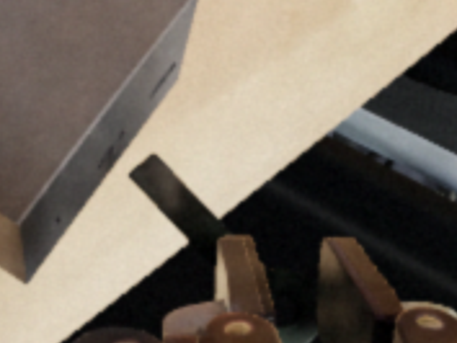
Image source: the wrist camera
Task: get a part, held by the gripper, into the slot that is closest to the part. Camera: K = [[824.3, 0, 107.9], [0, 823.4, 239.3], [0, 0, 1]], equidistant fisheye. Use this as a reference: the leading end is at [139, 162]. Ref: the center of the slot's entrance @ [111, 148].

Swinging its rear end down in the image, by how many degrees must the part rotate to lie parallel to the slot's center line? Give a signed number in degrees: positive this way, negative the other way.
-14

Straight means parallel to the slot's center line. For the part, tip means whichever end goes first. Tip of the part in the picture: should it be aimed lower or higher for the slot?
lower

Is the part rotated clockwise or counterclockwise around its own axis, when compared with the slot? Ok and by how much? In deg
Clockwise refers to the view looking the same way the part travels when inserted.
Can't tell exactly from this view: probably between 2° clockwise and 30° counterclockwise. A closer look or another angle would help.

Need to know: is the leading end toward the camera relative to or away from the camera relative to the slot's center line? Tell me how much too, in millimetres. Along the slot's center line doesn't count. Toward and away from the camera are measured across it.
Hard to tell from this view: probably between 7.0 mm toward and 5.0 mm away. A closer look or another angle would help.

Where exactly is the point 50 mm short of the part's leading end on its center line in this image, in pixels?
[298, 328]

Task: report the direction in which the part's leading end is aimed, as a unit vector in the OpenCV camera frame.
[-0.68, -0.72, 0.11]

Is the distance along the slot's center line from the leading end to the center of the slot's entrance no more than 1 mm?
No

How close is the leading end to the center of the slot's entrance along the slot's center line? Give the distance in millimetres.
7.3 mm

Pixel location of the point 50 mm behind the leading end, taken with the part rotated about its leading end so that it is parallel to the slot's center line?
[334, 284]

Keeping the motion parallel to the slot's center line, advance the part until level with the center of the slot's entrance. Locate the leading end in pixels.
[112, 145]
